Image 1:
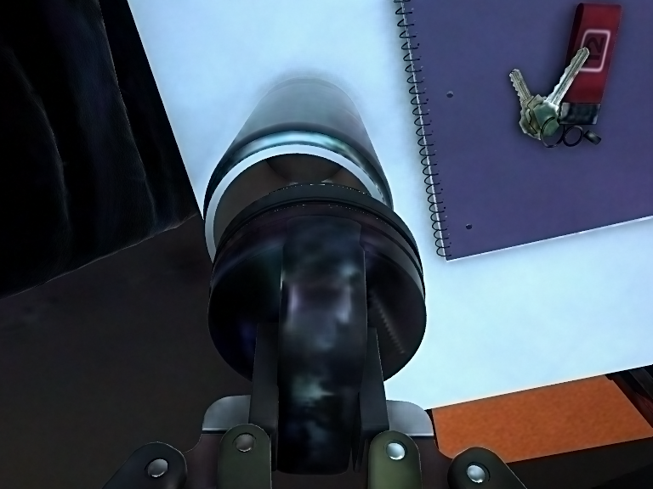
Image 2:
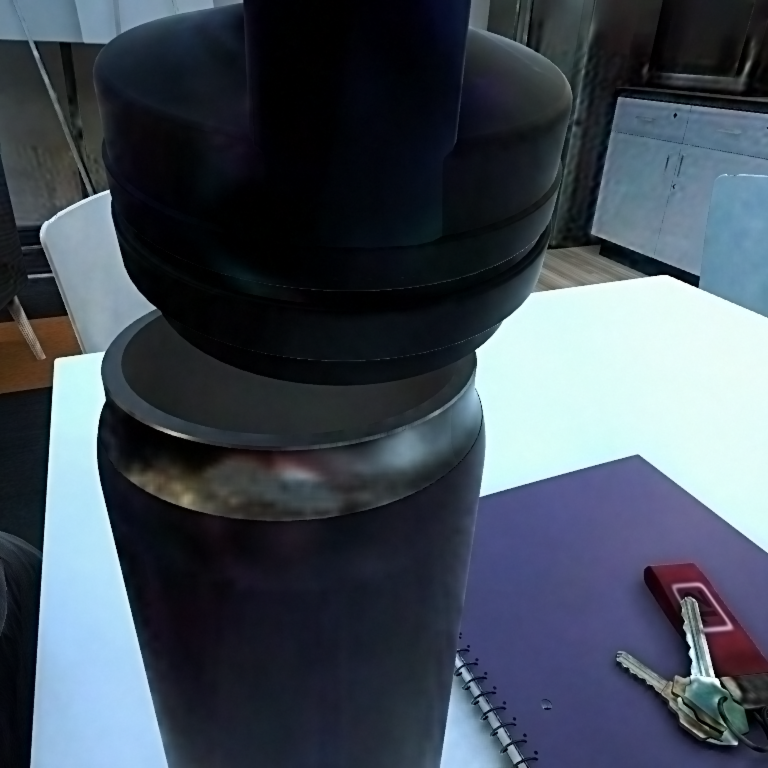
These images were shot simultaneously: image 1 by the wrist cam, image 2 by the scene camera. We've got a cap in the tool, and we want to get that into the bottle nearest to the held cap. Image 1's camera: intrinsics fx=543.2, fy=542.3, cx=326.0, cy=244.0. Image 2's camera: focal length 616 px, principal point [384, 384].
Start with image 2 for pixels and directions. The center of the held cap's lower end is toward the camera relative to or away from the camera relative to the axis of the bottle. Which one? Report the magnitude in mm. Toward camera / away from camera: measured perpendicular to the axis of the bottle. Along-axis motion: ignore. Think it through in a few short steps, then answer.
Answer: Image 2: leading end at [336, 267], bottle at [295, 343]
Image 1: leading end at [317, 259], bottle at [297, 235]
Let g be the gap along the axis, d the offset away from image 2's camera, and s the offset to the right in image 2
s ≈ 8.7 mm
In image 2 it looks 14.7 mm out along the axis: 0.9 g + 0.43 d - 0.02 s = 14.7
In image 1 it looks 8.7 mm out along the axis: 0.38 g - 0.93 d - 0.03 s = 8.7
Solving: g = 17.7 mm, d = -2.4 mm
Answer: Toward, 2.4 mm
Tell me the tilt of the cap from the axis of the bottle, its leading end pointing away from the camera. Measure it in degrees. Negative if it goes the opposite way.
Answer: 13
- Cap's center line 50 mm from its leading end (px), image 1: [316, 356]
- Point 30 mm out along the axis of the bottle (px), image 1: [294, 266]
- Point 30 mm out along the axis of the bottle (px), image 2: [290, 201]
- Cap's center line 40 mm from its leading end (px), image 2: [340, 44]
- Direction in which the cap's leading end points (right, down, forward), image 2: [-0.07, 0.74, 0.67]
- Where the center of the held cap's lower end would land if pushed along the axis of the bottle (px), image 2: [336, 347]
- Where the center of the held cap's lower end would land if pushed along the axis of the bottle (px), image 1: [317, 242]
